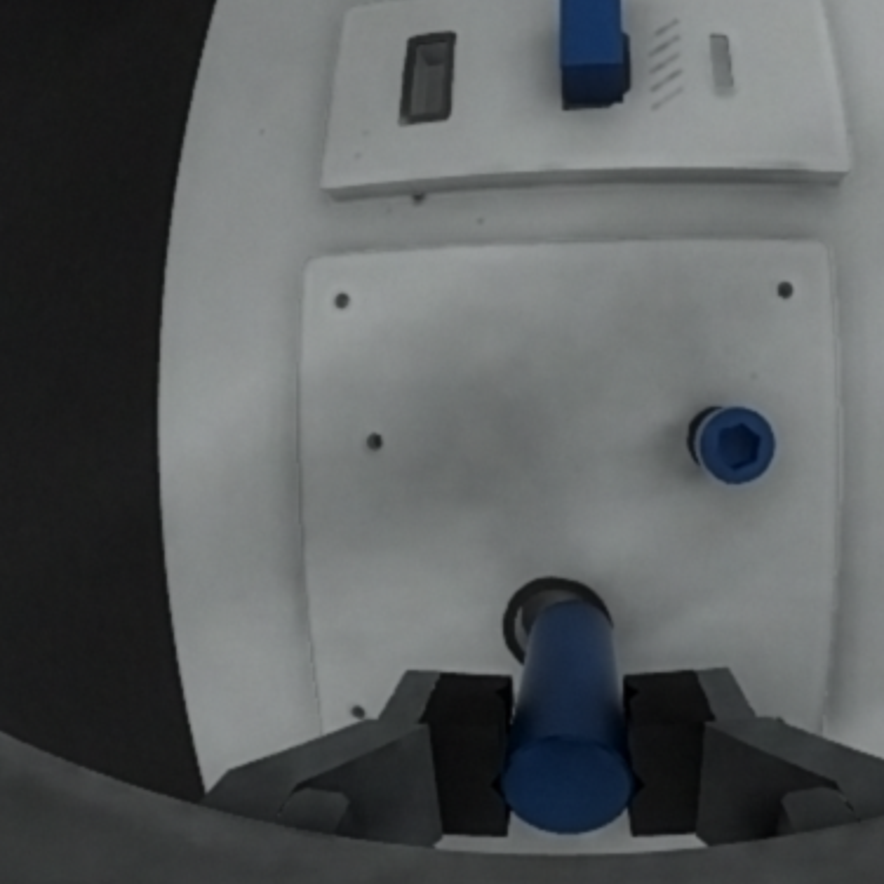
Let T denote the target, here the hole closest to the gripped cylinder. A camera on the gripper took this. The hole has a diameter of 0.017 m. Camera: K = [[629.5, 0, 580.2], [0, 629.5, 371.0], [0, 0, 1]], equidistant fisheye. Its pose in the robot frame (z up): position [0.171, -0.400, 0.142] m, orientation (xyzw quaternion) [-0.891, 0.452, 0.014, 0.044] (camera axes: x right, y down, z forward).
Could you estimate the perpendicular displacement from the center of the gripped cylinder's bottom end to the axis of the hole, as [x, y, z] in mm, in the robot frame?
[-1.6, 2.7, 0.0]
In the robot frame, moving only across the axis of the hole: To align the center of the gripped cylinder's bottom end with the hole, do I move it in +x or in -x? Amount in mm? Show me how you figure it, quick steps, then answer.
Move right ≈ -3.1 mm, along [0.38, -0.93, 0.00]
Move away from the camera ≈ 0.5 mm, along [-0.93, -0.38, 0.00]
x: -3.1 × 0.38 + 0.5 × -0.93 = -1.6 mm
=> -x, 1.6 mm
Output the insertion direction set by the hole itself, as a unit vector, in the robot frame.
[0.00, 0.00, -1.00]
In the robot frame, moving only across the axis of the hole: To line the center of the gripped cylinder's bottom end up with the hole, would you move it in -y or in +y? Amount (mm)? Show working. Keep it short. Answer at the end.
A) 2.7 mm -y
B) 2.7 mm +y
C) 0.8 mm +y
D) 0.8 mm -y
Move right ≈ -3.1 mm, along [0.38, -0.93, 0.00]
Move away from the camera ≈ 0.5 mm, along [-0.93, -0.38, 0.00]
y: -3.1 × -0.93 + 0.5 × -0.38 = 2.7 mm
=> B
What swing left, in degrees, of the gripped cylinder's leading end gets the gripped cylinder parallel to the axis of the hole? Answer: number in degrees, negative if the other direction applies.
-4
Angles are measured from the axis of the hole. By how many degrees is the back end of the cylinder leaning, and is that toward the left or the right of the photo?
4°, toward the right.
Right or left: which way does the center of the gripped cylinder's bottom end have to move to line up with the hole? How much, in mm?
Left, 3.1 mm
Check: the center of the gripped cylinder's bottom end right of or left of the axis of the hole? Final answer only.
Right
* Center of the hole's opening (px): (557, 629)
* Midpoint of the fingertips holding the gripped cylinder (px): (568, 712)
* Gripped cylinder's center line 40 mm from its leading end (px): (568, 744)
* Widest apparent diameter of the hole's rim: 87 px
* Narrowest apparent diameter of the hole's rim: 77 px
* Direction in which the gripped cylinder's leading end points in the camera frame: [0.00, 0.04, 1.00]
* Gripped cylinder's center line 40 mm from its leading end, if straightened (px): (548, 737)
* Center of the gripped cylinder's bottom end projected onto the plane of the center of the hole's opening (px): (573, 631)
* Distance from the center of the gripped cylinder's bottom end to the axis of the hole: 3.1 mm
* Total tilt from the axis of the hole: 4°
